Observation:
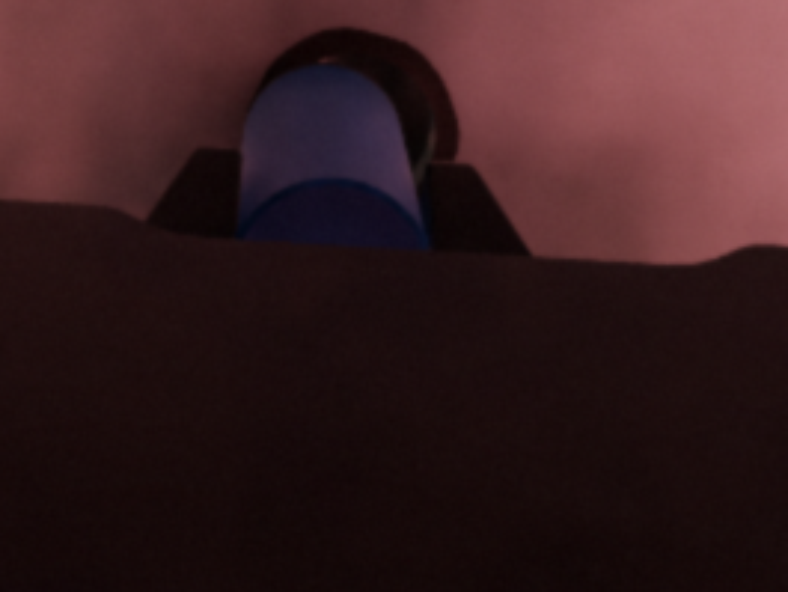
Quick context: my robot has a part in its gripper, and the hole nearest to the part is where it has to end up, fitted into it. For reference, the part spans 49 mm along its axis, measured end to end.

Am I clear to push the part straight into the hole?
No. Shift the part 3.1 mm to the right. Then slide it straight in.
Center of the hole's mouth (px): (352, 136)
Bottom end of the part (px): (322, 138)
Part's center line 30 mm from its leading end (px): (326, 214)
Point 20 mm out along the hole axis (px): (359, 180)
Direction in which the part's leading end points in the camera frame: [-0.05, -0.09, 1.00]

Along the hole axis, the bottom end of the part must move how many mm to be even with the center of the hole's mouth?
Can't tell exactly from nearly end-on: about 0 to 8 mm. A look from the side would settle it.
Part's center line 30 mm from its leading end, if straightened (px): (327, 209)
